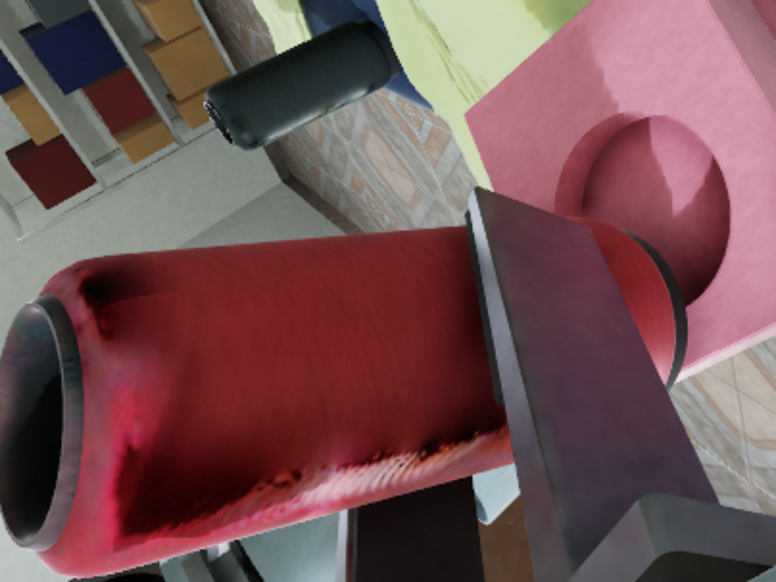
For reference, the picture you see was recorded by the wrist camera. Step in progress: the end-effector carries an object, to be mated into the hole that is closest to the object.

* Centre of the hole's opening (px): [634, 213]
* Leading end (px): [607, 319]
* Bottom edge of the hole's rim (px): [650, 319]
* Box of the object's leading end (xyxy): [539, 227, 688, 416]
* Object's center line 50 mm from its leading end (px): [477, 342]
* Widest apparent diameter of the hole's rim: 209 px
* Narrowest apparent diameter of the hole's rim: 176 px
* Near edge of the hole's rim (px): [729, 197]
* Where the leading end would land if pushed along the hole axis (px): [612, 318]
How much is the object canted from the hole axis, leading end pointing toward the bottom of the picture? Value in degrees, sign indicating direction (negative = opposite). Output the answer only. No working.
1
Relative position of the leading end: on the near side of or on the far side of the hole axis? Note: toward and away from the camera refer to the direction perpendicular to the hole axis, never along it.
Far side
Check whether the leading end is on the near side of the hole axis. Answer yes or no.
No
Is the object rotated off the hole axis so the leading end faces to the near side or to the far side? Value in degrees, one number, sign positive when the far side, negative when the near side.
-2
